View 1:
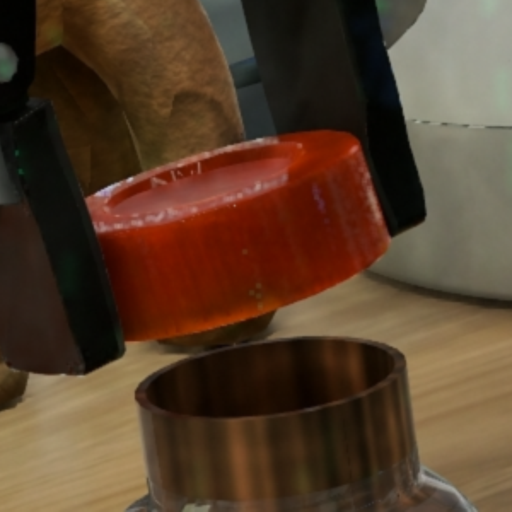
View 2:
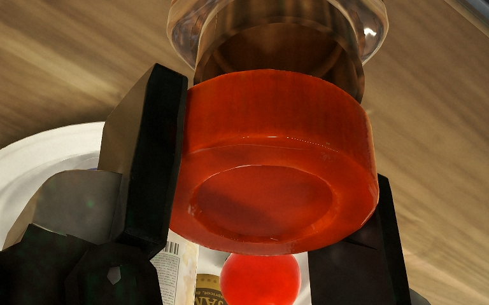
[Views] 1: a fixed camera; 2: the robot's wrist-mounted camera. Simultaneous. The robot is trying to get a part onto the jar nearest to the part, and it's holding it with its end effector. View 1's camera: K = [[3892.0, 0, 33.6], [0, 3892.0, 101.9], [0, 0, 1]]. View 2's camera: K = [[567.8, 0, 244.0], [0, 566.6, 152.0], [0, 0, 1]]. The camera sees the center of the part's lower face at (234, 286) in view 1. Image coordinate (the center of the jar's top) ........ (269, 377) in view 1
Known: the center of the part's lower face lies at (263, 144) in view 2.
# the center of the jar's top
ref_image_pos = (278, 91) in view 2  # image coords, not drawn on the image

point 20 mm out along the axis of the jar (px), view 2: (280, 156)
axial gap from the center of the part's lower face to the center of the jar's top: 12.1 mm
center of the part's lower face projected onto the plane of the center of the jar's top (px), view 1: (246, 371)
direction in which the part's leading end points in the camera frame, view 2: [0.02, -0.80, 0.59]
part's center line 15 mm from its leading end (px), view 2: (264, 206)
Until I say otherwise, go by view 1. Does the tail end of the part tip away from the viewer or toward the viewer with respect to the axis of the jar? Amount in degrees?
away, 3 degrees
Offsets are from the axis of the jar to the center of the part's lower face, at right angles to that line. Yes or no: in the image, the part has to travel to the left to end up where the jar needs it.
No
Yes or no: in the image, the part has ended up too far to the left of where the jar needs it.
Yes
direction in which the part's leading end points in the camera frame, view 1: [0.29, 0.94, 0.15]
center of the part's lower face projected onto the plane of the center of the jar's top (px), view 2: (263, 106)
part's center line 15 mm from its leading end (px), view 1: (203, 182)
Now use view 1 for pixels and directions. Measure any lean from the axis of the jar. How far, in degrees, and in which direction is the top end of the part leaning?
9° to the left
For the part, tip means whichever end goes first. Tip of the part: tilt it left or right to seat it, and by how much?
Left by 9°
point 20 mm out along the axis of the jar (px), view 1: (250, 235)
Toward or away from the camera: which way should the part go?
Toward the camera
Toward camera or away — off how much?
4.3 mm away from the camera.
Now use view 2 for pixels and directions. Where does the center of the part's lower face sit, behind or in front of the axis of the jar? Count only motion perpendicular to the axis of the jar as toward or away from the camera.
behind
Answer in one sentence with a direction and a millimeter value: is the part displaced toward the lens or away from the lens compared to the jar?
It is displaced 4.1 mm away from the lens.
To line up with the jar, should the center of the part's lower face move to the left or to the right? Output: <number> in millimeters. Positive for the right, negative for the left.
3.3
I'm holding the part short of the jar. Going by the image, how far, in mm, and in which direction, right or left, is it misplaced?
3.3 mm, left
